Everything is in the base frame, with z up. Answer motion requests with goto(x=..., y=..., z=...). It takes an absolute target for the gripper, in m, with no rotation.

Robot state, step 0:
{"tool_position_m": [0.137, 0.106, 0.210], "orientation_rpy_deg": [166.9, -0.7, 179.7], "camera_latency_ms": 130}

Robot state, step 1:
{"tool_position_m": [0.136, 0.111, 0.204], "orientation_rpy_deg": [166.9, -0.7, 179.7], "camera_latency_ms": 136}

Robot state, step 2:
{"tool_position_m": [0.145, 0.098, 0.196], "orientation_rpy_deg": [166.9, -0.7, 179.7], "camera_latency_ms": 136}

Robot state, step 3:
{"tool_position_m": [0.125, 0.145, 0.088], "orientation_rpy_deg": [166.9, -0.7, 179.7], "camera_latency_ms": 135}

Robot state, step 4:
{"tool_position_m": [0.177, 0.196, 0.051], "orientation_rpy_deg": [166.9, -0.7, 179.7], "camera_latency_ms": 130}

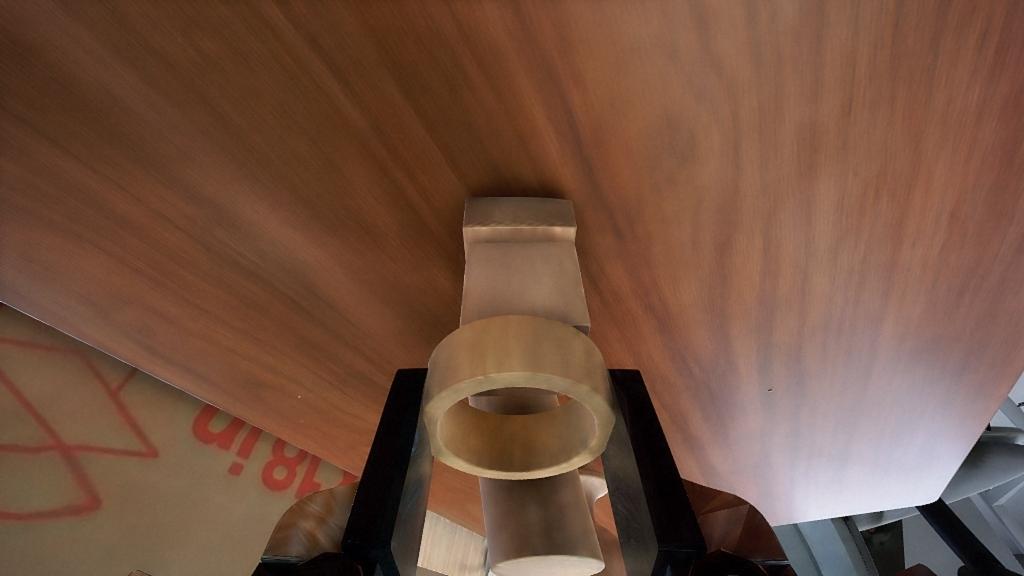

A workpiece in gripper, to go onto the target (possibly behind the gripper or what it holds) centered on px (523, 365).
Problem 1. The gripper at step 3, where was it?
[0.125, 0.145, 0.088]
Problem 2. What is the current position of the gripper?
[0.177, 0.196, 0.051]
